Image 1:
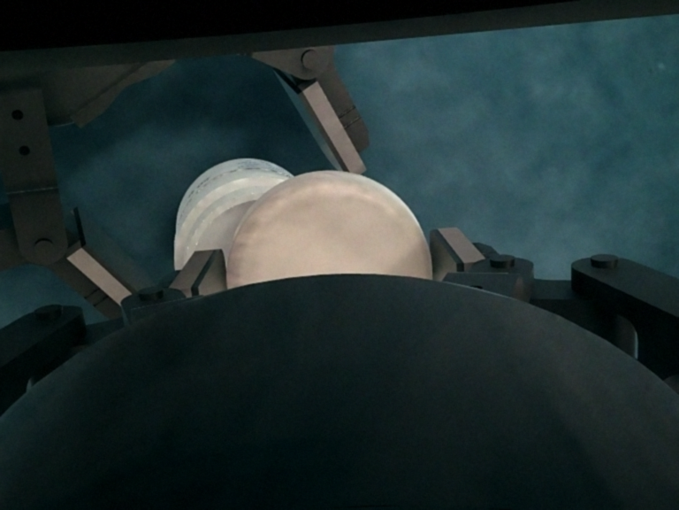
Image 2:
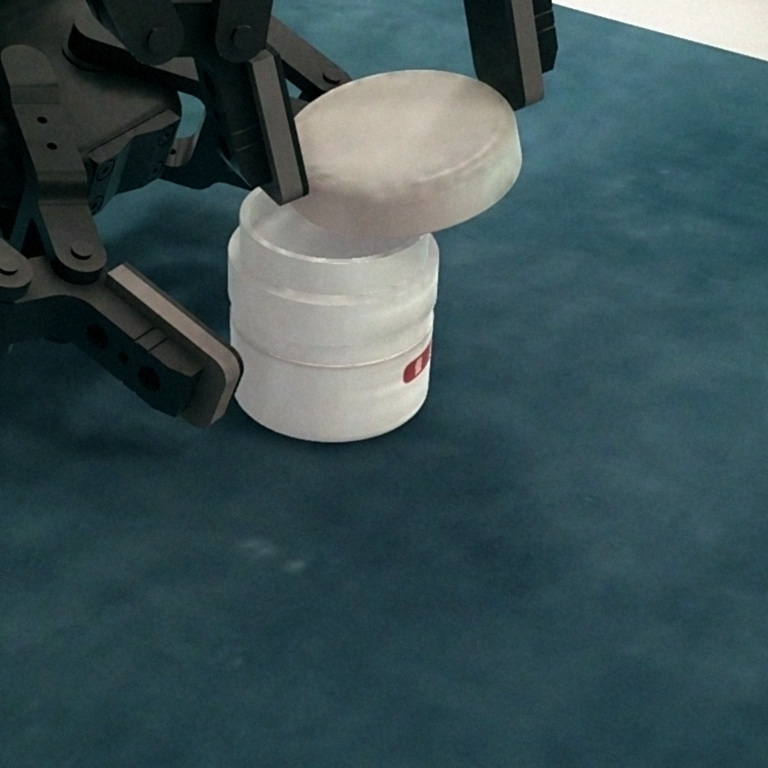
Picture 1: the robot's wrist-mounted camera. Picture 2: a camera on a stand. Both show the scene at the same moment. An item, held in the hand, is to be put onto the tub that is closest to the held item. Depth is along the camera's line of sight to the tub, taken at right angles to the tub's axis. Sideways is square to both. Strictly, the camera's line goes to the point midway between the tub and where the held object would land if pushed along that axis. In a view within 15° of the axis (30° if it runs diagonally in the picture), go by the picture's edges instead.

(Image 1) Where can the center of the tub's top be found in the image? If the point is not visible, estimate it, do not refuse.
(263, 268)
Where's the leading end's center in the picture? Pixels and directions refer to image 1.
(329, 269)
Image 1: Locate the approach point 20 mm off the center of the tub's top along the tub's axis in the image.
(273, 293)
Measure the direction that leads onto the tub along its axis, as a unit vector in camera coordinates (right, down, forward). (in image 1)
[-0.23, -0.29, 0.93]
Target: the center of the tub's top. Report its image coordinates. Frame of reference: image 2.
(334, 214)
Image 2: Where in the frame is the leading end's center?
(403, 171)
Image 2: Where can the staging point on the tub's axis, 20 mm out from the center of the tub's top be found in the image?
(337, 137)
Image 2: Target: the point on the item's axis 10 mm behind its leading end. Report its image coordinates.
(397, 134)
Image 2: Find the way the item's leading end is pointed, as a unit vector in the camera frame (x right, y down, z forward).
[0.13, 0.78, 0.61]
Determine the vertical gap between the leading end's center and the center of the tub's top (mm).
7.7 mm
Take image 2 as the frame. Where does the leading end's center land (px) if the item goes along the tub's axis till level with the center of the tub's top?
(401, 200)
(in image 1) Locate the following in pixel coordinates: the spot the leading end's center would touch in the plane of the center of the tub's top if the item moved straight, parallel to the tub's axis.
(323, 260)
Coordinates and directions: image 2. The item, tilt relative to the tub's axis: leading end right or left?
right
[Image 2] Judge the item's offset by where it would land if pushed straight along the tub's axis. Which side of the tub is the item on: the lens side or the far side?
the far side
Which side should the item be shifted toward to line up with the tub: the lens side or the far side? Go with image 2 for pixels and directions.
the lens side
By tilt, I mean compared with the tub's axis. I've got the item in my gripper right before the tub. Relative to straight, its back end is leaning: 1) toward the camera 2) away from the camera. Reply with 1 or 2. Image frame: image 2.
1
